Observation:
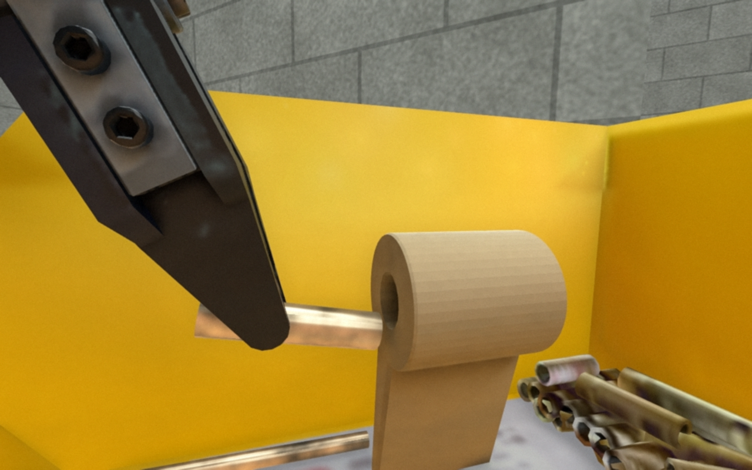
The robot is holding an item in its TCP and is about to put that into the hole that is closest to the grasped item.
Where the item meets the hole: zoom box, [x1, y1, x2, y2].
[240, 230, 430, 420]
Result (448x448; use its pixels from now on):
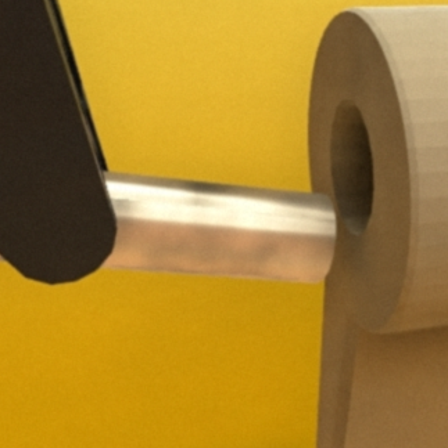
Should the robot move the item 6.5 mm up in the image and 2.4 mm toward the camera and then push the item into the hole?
Not yet. Swing the item's rear end 10° down in the image and 5° away from the camera, pivoting on its leading end. Then make that move, and push it straight in.
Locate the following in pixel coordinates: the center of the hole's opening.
(350, 166)
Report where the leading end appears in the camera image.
(320, 238)
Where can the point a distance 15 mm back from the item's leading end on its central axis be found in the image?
(166, 224)
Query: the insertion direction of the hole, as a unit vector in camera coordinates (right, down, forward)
[0.96, -0.02, 0.29]
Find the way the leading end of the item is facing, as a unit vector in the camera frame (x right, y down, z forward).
[0.93, 0.17, 0.31]
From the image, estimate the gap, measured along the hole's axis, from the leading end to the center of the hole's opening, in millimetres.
3.0 mm
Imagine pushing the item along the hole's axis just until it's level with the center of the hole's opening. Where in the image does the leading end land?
(349, 235)
